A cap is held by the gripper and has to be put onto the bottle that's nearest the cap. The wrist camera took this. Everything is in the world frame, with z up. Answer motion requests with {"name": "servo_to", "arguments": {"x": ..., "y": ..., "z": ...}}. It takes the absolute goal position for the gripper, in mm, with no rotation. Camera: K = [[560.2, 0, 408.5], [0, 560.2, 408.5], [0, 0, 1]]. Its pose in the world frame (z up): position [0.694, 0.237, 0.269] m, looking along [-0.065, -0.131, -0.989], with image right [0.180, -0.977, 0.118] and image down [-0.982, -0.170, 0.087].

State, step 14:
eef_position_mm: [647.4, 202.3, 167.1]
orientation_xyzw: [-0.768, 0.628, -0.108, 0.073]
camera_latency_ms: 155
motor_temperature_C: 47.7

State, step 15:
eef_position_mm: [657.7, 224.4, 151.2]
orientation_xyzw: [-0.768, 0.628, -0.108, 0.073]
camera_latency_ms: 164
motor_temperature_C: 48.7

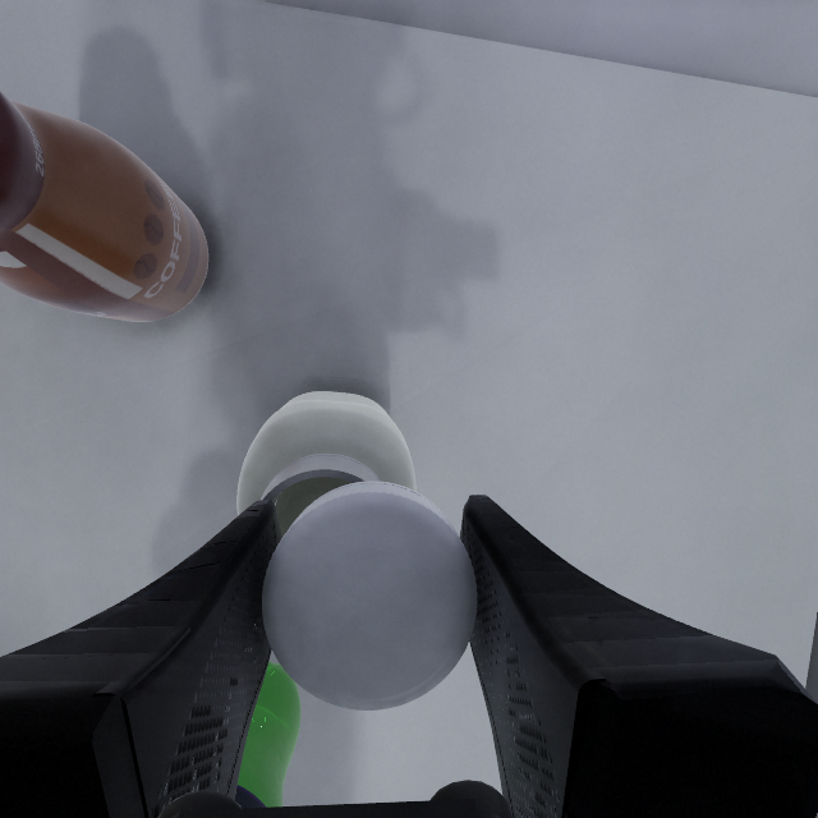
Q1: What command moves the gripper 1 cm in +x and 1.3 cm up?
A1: {"name": "servo_to", "arguments": {"x": 667.7, "y": 224.4, "z": 164.2}}
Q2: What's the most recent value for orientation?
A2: [-0.768, 0.628, -0.108, 0.073]
